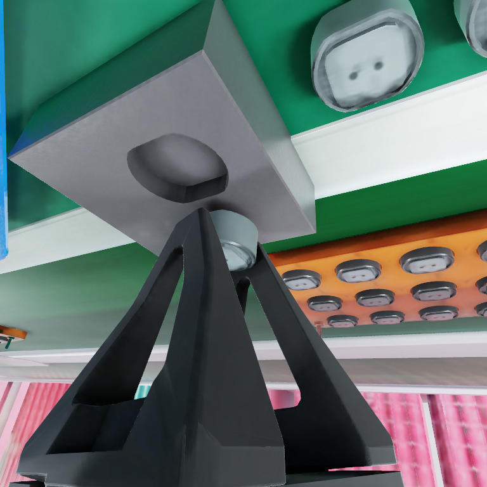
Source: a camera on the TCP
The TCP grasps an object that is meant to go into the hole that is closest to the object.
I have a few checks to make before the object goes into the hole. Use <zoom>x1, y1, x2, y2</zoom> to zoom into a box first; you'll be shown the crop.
<zoom>90, 40, 390, 340</zoom>
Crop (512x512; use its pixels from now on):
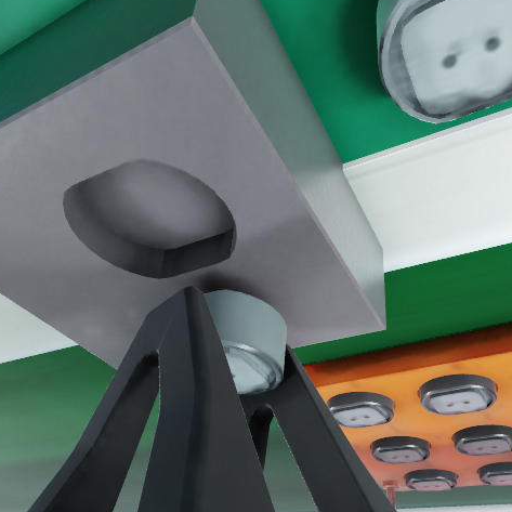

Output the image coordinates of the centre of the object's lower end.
[224, 321]

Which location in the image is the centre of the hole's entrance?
[151, 227]

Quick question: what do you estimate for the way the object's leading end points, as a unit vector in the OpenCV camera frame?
[0.09, -0.87, 0.48]

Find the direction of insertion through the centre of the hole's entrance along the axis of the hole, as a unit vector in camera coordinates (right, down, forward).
[0.08, -0.86, 0.50]

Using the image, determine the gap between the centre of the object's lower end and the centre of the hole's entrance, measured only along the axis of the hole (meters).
0.0060

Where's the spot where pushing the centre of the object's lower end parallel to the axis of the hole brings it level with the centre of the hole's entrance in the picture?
[227, 299]

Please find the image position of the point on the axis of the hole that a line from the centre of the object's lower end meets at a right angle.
[146, 251]

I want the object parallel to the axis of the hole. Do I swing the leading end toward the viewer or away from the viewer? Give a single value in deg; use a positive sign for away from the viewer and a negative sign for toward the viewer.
1

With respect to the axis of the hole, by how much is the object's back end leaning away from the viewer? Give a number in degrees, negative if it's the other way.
1

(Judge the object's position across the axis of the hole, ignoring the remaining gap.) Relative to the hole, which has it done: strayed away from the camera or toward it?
away

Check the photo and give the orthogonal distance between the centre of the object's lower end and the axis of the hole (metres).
0.0265
